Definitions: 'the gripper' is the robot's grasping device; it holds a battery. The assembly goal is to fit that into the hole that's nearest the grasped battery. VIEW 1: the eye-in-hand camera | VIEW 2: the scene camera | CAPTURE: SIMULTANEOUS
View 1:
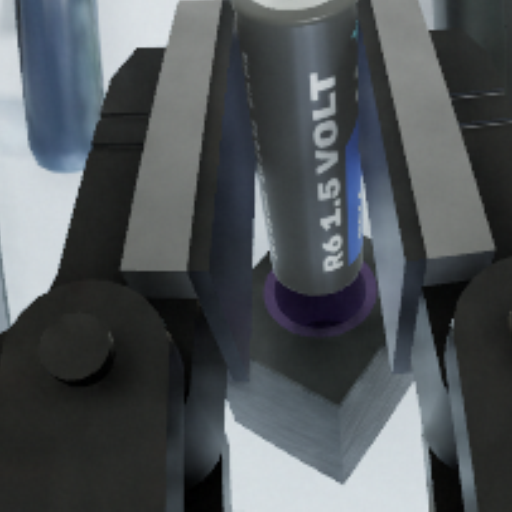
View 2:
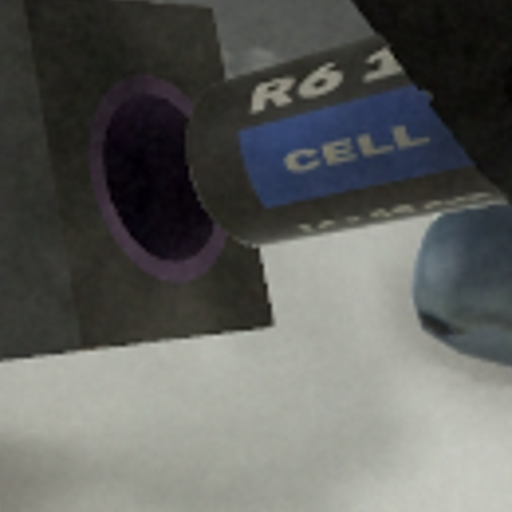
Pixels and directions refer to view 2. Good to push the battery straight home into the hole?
Yes. It's lined up and straight, so guide it straight in.
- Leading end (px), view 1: (317, 261)
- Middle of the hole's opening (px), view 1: (320, 289)
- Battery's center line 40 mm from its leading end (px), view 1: (299, 49)
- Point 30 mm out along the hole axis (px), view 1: (310, 160)
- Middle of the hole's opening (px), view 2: (162, 176)
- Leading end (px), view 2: (236, 164)
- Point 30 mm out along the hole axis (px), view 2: (510, 91)
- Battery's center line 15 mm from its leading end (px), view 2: (408, 122)
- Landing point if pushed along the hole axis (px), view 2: (166, 181)
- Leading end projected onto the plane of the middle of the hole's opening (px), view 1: (319, 286)
